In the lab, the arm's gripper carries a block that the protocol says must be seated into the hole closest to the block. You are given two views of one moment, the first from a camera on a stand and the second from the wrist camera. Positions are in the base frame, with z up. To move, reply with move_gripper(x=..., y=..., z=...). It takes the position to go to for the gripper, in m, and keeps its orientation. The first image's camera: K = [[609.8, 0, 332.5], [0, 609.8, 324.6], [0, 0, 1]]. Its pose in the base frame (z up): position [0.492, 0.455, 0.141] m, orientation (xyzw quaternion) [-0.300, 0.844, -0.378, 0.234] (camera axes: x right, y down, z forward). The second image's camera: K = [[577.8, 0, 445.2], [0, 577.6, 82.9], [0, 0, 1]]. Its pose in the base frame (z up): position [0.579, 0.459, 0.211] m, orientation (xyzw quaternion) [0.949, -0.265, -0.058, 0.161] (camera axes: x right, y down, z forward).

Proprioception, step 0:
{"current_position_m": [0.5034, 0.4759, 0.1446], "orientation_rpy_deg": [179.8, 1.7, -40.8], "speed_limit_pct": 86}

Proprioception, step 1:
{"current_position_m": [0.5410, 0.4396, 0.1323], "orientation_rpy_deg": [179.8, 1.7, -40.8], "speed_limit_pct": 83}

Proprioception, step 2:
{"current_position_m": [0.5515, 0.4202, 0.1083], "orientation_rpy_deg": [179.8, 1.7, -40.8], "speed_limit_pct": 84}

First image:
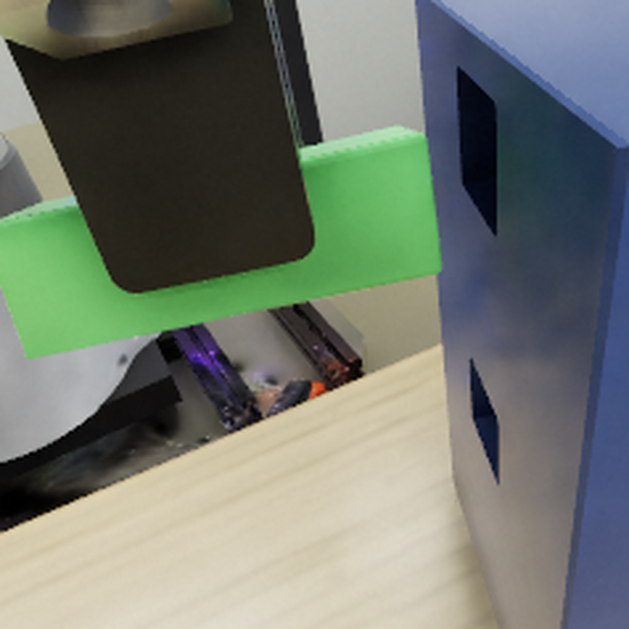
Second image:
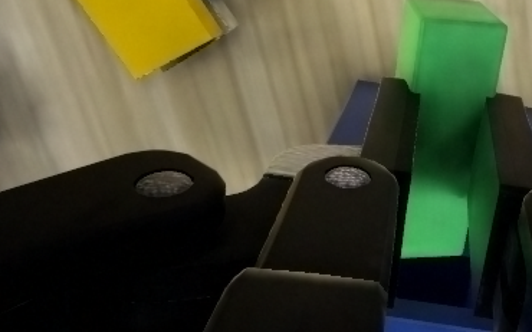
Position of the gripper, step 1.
[0.5410, 0.4396, 0.1323]
